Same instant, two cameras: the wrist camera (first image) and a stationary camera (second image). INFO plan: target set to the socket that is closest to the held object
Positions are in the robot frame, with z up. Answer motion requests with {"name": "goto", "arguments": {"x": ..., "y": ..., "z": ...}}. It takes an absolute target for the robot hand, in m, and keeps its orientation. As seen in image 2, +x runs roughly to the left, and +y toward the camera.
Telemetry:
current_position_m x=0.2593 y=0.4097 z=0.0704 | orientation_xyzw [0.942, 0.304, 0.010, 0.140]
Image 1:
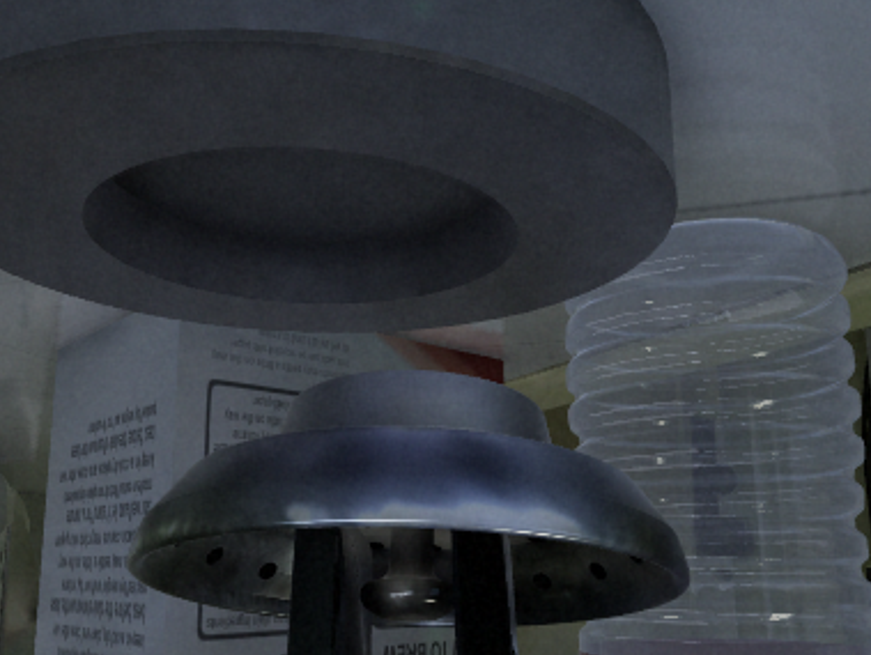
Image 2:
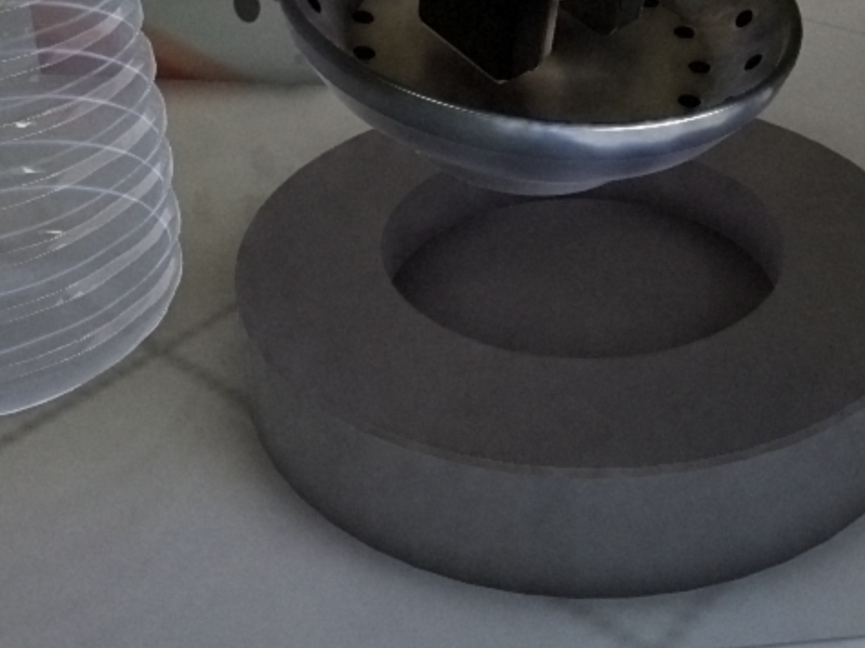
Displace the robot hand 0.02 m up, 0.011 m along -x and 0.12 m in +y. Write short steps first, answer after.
Now at x=0.2593 y=0.4097 z=0.0704
Move by x=-0.0110 y=0.1200 z=0.0200
x: 0.2593 - 0.0110 = 0.2483
y: 0.4097 + 0.1200 = 0.5297
z: 0.0704 + 0.0200 = 0.0904
So: {"name": "goto", "arguments": {"x": 0.2483, "y": 0.5297, "z": 0.0904}}
